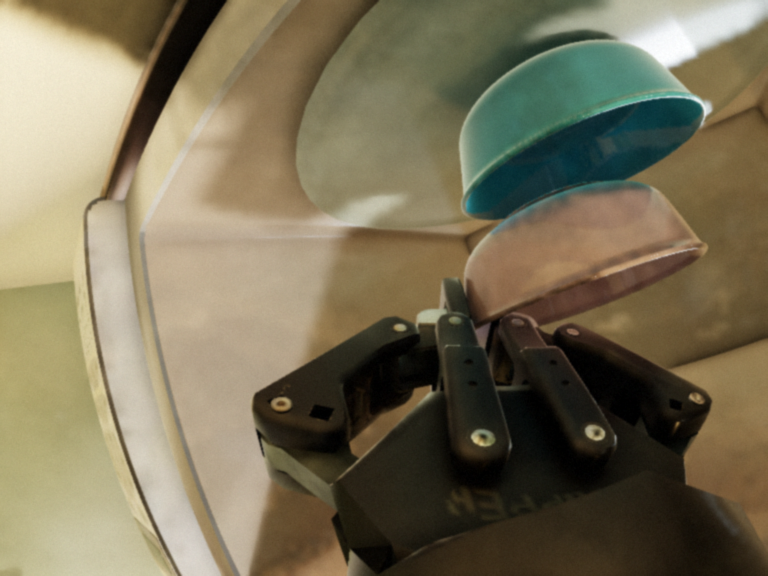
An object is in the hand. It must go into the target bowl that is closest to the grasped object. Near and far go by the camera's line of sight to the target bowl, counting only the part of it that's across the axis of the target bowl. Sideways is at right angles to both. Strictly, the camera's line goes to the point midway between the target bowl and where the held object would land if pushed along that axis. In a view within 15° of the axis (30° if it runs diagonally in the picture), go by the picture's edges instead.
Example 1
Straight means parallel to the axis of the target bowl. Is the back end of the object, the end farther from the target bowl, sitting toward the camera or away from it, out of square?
Toward the camera
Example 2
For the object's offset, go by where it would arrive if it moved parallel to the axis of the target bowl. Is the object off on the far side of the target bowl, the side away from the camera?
Yes
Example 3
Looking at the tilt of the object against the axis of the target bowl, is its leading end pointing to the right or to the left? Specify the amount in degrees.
Left, 1 degree
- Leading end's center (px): [556, 217]
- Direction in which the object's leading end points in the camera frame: [-0.23, -0.93, 0.27]
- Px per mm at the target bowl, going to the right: 2.2
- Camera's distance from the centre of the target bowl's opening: 17.3 cm
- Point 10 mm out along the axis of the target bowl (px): [597, 189]
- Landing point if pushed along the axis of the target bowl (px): [547, 193]
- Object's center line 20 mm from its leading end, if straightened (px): [572, 258]
